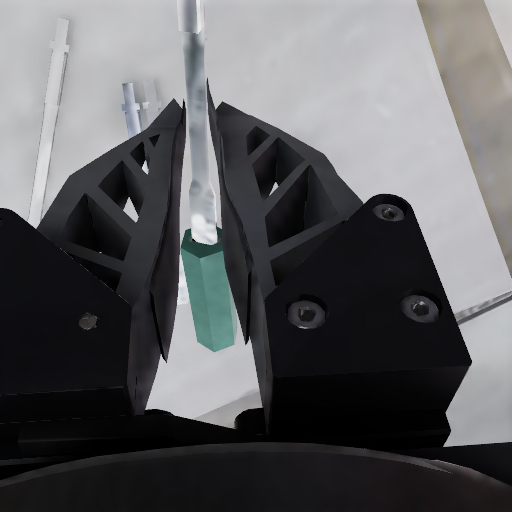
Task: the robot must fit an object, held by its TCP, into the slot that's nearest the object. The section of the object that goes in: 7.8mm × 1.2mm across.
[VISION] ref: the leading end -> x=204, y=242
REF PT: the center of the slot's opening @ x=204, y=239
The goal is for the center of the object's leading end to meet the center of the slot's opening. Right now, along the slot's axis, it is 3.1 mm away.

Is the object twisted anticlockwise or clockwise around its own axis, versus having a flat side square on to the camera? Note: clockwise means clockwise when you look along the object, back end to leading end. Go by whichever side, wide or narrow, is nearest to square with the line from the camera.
clockwise

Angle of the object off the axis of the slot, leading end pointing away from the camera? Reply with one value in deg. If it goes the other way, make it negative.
-1

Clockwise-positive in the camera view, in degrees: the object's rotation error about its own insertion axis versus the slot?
10°

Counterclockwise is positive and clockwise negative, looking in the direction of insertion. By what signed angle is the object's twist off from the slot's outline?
-10°

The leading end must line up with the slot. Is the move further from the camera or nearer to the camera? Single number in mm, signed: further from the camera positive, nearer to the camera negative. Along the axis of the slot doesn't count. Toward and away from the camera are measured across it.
4.4

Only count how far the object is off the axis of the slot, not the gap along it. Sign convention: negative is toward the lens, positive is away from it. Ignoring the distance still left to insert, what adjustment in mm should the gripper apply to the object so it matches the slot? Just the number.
4.4

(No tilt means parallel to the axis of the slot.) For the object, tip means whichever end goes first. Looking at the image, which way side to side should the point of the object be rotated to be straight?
Right

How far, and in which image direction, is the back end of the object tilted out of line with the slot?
3° to the right

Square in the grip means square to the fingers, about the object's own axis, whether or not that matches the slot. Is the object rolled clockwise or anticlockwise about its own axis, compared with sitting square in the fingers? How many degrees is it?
21° clockwise
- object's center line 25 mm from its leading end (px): x=200, y=176
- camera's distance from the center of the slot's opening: 18.5 cm
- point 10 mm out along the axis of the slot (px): x=201, y=216
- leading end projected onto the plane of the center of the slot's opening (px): x=205, y=249
